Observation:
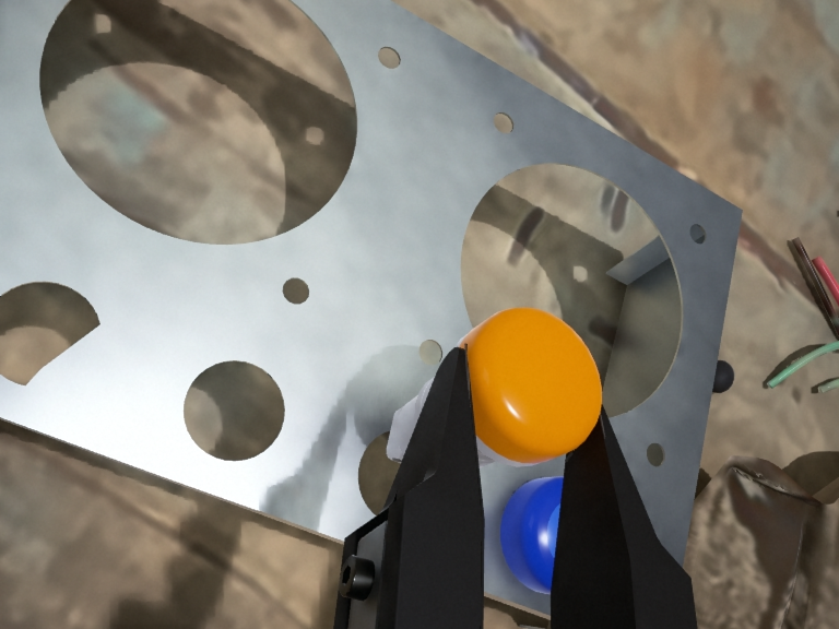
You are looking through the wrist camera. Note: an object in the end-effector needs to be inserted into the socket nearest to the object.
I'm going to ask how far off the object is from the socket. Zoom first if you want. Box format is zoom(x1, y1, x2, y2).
zoom(330, 270, 620, 560)
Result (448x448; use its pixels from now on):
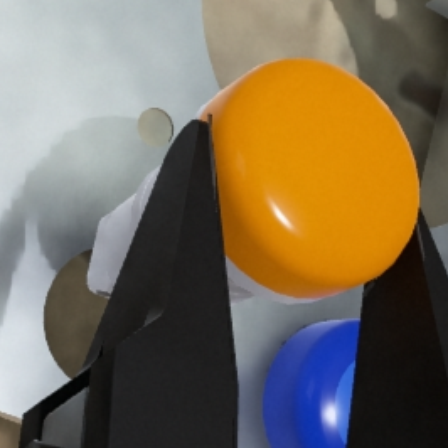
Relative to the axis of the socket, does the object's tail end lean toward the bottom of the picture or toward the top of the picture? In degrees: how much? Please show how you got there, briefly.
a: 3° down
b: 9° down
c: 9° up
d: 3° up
Leading end at (130, 270)
50 mm back along its center line: (338, 158)
If it were straight, that would be at (317, 230)
The difference has a component of 68.5 px toward the top of the picture
At about 9.24 px/mm, that's 68.5 / 9.24 = 7.4 mm
Its tail end leans asin(7.4 / 50) = 9° that way, so its leading end points toward the bottom of the picture
Final answer: c
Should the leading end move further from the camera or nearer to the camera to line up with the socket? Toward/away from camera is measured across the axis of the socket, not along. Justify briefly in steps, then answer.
Leading end at (130, 270), socket at (111, 319)
Gap along the axis ≈ 7.7 mm
Pushed straight in, it lands at (109, 275)
Its miss has a component of 5.0 px further from the camera
Scale that way ≈ 6.2 px/mm
Offset = 5.0 / 6.2 = 0.8 mm
Final answer: Nearer
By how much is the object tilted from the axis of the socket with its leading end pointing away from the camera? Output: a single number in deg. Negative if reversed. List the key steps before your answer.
If it were straight, the object would be seen about 24° from end-on
It's seen about 31° from end-on
Its tail end leans 31 - 24 = 7° further from the camera, so its leading end points nearer to the camera
Final answer: -7
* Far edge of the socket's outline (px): (176, 307)
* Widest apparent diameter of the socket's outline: 149 px
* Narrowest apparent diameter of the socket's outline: 134 px
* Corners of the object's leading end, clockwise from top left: (96, 218), (178, 250), (164, 323), (79, 292)
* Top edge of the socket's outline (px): (99, 246)
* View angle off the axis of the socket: 23°
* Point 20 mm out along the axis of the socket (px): (170, 311)
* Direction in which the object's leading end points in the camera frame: [-0.47, 0.38, 0.80]
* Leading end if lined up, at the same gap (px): (132, 316)
